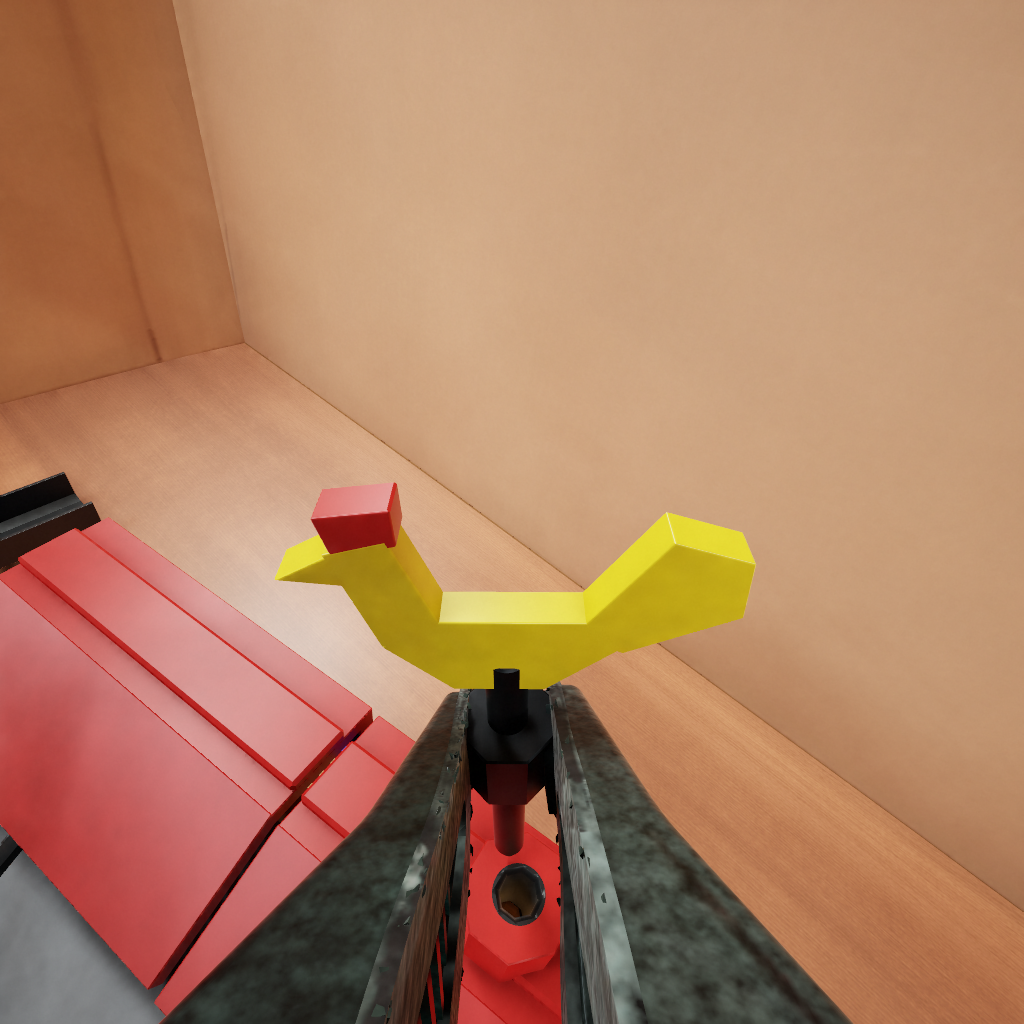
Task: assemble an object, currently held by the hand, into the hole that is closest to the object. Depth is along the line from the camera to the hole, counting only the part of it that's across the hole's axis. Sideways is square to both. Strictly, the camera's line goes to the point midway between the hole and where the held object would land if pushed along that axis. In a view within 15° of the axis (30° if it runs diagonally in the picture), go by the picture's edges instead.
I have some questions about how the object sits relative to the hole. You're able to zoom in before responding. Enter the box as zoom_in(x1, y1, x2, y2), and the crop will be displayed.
zoom_in(410, 730, 620, 940)
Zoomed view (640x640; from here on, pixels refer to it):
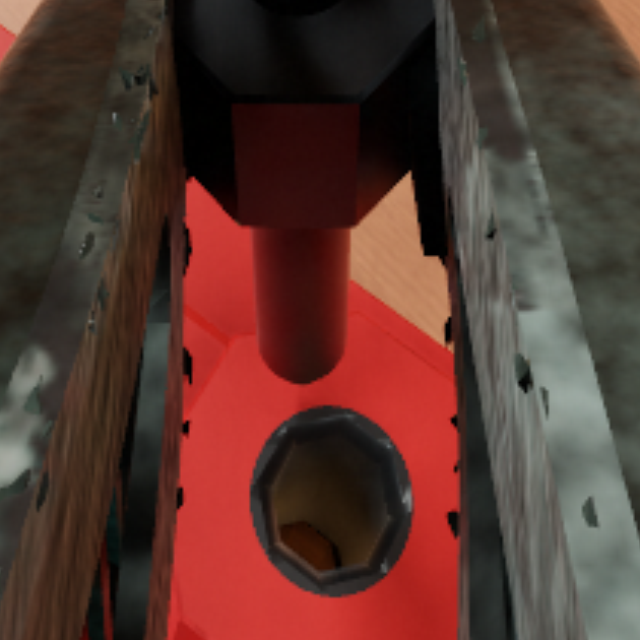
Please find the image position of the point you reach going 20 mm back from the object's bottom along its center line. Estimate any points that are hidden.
(300, 246)
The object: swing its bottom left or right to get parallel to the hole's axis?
left
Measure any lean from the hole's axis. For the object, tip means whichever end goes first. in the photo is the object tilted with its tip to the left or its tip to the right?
right
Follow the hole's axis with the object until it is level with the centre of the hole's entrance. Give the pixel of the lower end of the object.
(297, 380)
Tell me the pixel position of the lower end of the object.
(302, 366)
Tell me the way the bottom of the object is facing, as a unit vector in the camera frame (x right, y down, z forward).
[0.00, 0.75, 0.66]
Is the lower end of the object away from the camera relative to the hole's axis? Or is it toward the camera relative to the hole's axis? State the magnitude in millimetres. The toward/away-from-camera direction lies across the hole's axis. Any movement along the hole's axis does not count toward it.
5.5 mm away
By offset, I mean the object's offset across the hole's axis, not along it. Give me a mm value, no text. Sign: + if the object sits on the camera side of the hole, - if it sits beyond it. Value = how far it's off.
-5.5
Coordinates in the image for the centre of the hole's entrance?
(331, 498)
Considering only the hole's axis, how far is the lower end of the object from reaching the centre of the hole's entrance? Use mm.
2.8 mm
